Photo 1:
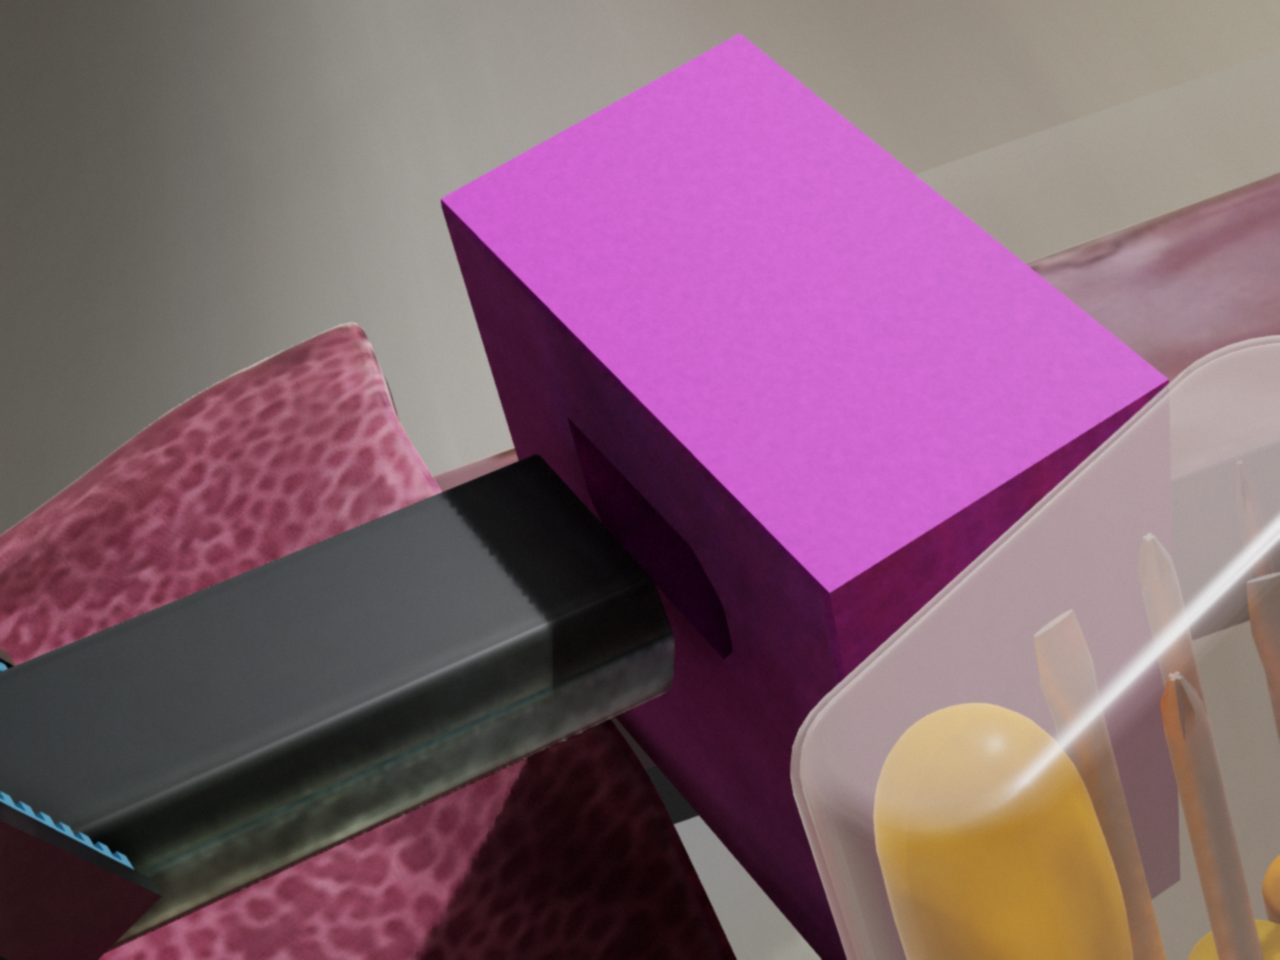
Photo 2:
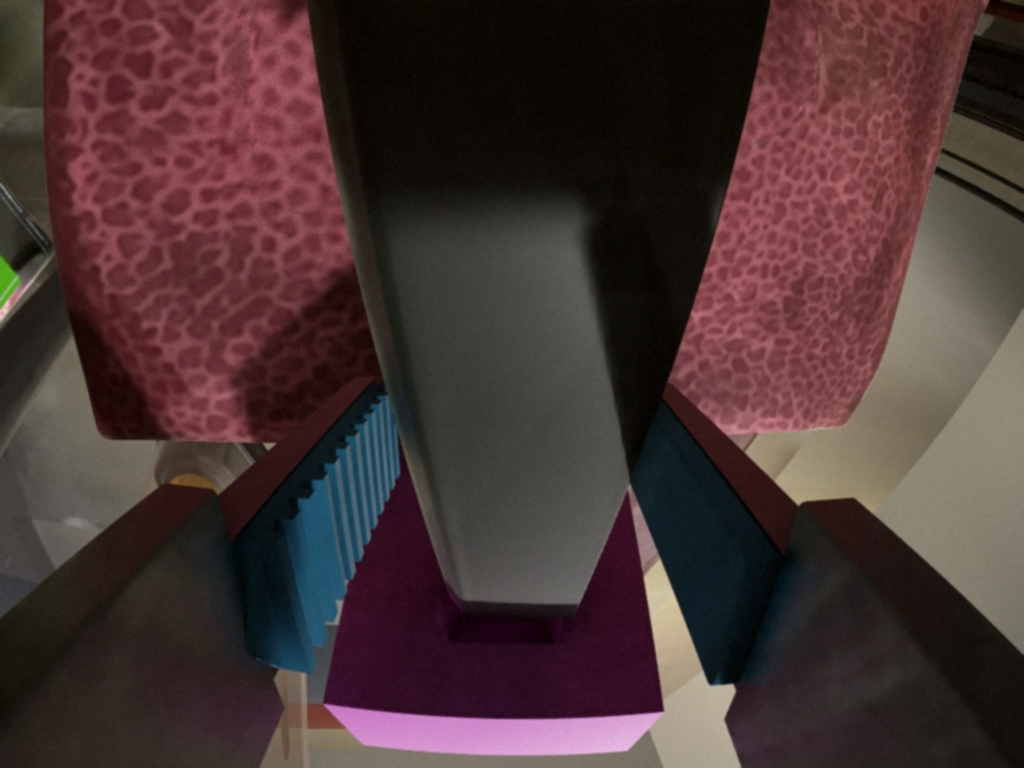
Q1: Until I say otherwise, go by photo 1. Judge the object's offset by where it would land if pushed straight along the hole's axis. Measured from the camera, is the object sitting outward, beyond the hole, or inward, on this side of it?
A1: Outward

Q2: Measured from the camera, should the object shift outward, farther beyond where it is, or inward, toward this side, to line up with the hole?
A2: Inward

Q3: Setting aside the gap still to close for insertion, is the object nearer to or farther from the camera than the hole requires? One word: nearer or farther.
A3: farther

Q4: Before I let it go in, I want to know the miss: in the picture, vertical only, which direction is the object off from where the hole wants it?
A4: Down

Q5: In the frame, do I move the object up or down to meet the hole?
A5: up

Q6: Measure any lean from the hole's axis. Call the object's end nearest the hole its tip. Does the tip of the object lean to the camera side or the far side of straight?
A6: It leans to the far side, by 9.4°.

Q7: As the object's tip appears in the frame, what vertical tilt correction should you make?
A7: Tip tilted up

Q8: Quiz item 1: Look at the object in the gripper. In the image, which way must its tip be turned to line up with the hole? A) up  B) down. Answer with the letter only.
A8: A

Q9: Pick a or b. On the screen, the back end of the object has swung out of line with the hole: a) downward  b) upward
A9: b
